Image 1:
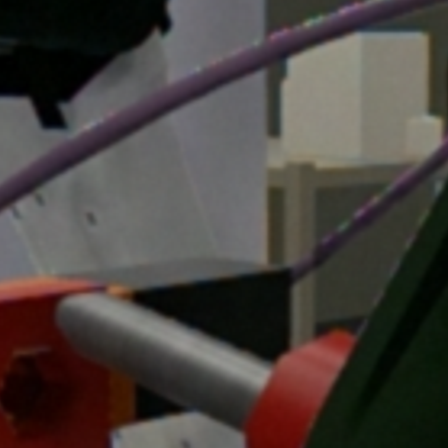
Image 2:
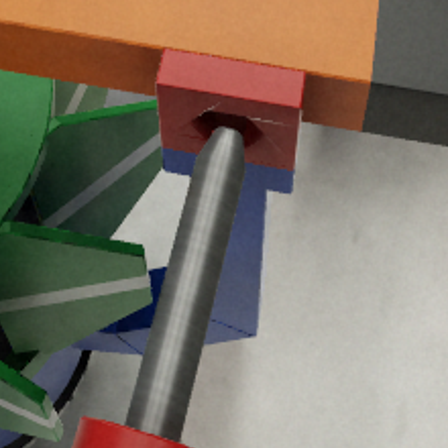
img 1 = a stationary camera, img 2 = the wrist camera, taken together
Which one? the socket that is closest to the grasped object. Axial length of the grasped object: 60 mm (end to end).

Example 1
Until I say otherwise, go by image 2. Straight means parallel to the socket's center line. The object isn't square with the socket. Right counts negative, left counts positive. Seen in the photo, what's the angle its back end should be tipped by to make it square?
-4°
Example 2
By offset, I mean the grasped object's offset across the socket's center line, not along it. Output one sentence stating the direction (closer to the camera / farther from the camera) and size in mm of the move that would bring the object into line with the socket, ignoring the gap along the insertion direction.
Move it 7.8 mm farther from the camera.
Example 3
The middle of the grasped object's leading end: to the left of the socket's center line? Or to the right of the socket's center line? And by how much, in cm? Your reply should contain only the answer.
right, 0.04 cm
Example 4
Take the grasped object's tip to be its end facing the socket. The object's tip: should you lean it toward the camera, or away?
away
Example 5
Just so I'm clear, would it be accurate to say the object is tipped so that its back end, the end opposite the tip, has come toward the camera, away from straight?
No
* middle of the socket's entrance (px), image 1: [37, 392]
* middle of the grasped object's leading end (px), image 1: [69, 312]
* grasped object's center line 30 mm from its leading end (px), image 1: [295, 416]
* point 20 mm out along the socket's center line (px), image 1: [189, 428]
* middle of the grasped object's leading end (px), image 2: [229, 131]
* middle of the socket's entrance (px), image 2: [226, 128]
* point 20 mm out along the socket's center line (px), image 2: [195, 295]
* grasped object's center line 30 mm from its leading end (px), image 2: [156, 415]
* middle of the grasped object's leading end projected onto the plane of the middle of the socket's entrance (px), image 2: [234, 102]
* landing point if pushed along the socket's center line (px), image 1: [43, 307]
